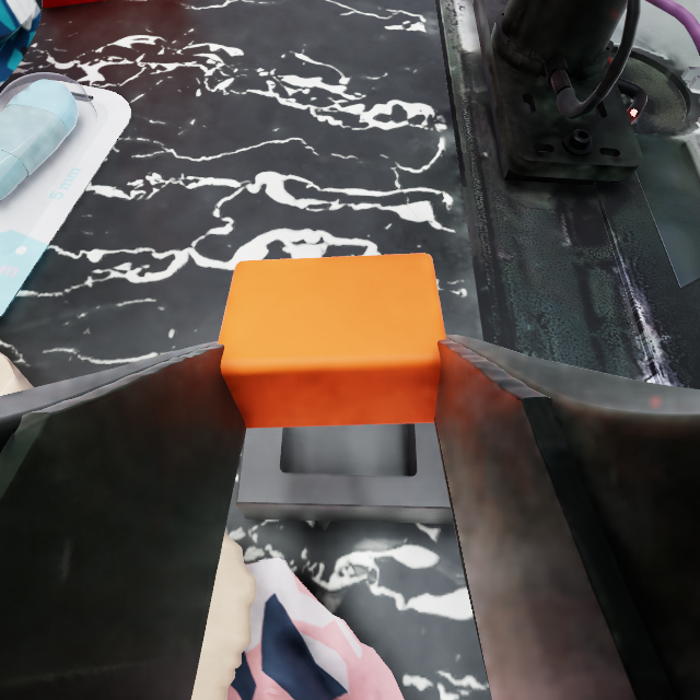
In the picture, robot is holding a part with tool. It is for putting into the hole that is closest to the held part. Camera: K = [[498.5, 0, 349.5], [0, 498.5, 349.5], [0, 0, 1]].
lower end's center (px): [338, 370]
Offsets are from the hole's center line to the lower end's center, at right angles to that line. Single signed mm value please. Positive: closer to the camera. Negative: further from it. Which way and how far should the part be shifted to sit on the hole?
-8
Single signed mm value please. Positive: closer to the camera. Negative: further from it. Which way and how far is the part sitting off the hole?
8
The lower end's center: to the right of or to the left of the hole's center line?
left
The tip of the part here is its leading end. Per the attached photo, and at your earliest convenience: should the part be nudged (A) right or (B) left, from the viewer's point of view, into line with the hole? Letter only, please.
A
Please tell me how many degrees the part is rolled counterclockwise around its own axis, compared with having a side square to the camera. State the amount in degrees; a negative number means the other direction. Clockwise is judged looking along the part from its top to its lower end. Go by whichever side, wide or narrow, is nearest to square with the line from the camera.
-6
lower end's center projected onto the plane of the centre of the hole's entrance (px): [332, 446]
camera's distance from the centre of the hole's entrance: 17.2 cm
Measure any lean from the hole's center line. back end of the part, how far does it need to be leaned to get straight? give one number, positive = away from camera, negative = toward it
-11°
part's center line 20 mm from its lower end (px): [331, 310]
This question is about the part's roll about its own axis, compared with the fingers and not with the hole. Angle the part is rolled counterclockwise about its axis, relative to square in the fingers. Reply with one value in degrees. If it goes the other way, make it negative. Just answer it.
0
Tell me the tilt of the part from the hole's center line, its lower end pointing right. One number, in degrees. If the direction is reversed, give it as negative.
7
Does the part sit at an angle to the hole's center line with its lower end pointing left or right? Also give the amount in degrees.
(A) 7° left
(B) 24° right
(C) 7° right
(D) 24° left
C
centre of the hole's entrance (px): [349, 426]
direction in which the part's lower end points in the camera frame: [0.05, 0.65, 0.76]
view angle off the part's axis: 38°
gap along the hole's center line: 57 mm
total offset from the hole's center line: 9 mm
